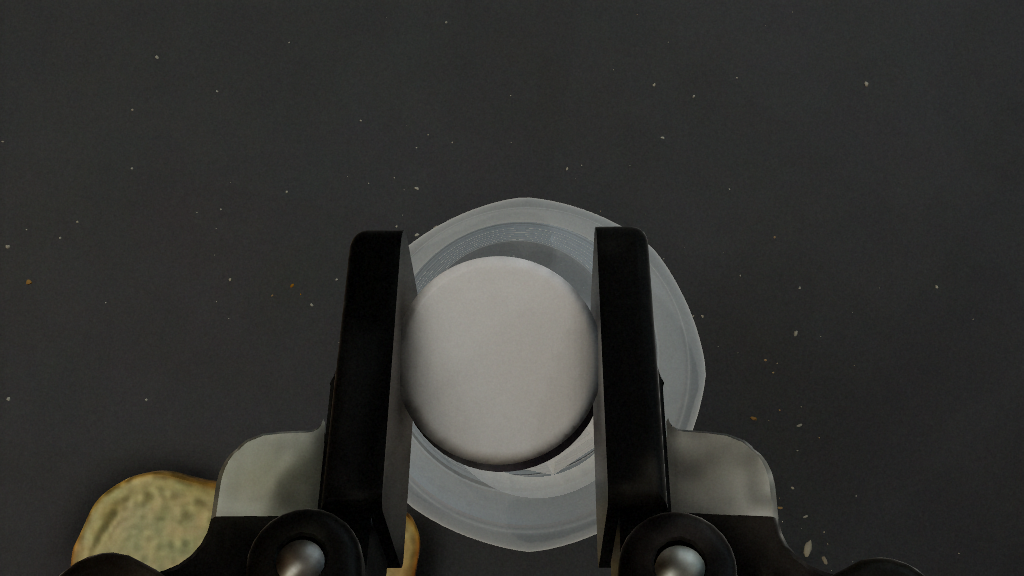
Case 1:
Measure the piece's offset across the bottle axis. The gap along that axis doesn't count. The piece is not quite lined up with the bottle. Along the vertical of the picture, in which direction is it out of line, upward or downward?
Upward
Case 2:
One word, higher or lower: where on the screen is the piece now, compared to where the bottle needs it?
higher
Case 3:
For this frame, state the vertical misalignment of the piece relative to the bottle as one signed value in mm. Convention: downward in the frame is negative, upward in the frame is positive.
+4 mm
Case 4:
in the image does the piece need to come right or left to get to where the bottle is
right
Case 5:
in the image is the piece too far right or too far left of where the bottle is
too far left
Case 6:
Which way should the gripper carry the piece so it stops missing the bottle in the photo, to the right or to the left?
It should carry it to the right.
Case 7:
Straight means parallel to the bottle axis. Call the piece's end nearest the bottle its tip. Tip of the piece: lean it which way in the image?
Left
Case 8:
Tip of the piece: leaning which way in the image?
Right
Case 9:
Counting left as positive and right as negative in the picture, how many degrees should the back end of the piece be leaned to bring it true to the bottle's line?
-1.8°
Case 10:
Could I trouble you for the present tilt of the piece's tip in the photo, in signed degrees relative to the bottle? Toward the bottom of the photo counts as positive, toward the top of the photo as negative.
+8.1°
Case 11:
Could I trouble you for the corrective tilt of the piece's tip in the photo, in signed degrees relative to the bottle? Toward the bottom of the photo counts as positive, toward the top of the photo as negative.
-8.1°
